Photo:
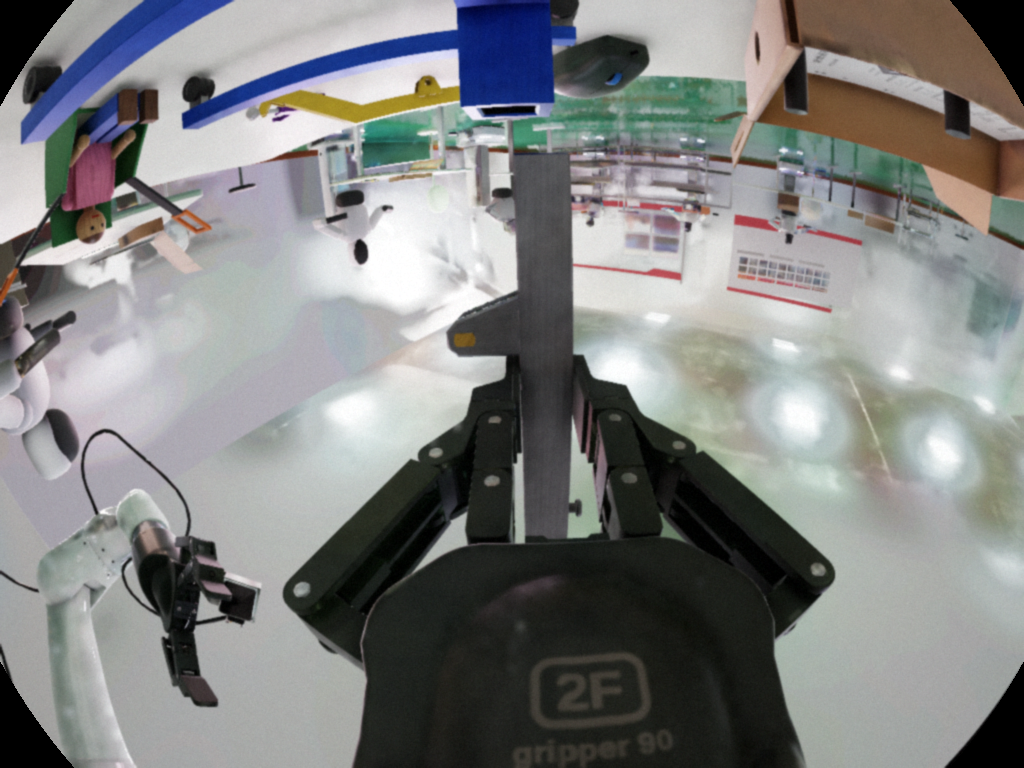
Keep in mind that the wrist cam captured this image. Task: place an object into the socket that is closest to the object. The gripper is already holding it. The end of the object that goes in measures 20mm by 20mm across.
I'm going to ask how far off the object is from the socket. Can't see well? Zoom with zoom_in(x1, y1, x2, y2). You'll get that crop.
zoom_in(430, 40, 770, 380)
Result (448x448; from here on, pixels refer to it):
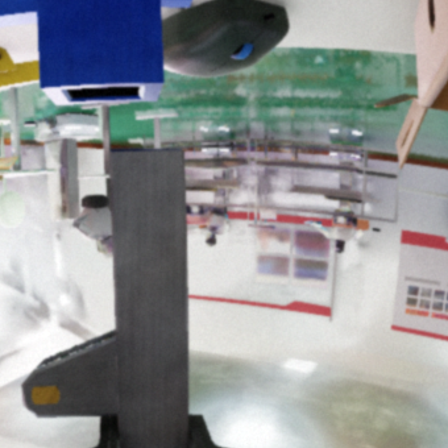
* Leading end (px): (145, 155)
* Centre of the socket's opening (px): (104, 94)
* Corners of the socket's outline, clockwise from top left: (62, 89), (142, 86), (140, 98), (70, 101)
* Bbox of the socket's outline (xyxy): [62, 86, 142, 101]
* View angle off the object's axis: 78 deg
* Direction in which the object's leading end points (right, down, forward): [-0.04, -0.94, -0.34]
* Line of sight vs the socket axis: 80 deg
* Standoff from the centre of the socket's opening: 19 mm
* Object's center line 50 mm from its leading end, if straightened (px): (148, 322)
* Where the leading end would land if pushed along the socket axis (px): (142, 91)
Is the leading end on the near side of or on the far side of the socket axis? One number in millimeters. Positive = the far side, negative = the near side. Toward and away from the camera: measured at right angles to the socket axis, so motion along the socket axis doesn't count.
-4
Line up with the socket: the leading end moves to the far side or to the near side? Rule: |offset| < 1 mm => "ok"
Far side
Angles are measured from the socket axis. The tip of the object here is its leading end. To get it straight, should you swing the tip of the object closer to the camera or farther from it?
closer
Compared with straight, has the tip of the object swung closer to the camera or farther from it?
farther
